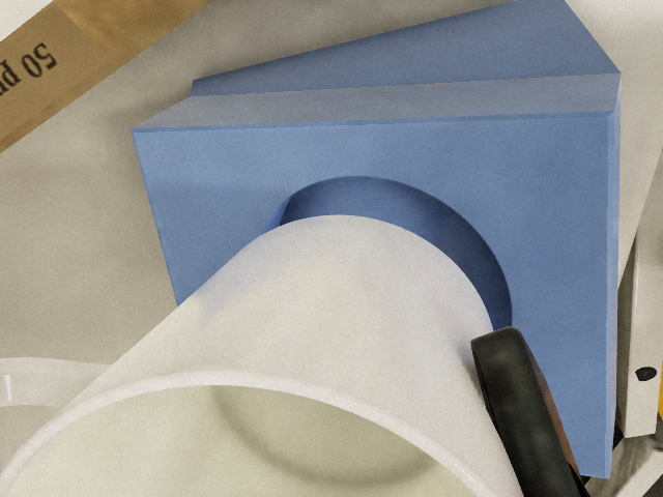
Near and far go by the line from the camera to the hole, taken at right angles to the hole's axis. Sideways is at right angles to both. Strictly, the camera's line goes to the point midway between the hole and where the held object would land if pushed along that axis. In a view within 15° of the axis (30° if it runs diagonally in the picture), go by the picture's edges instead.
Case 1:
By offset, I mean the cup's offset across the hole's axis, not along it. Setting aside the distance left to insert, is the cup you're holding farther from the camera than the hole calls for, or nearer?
Nearer
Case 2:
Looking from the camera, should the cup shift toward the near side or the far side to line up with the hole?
Far side
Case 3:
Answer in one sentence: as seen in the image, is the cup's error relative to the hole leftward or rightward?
Its error is rightward.
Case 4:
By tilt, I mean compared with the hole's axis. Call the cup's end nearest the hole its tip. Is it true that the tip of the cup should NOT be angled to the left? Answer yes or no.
yes
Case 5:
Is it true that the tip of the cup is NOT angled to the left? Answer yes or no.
no
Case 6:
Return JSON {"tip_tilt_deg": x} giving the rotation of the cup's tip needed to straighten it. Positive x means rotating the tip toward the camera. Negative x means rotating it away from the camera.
{"tip_tilt_deg": 14.8}
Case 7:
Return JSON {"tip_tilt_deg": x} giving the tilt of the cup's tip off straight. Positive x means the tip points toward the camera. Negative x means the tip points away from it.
{"tip_tilt_deg": -14.8}
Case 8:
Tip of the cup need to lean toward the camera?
Yes
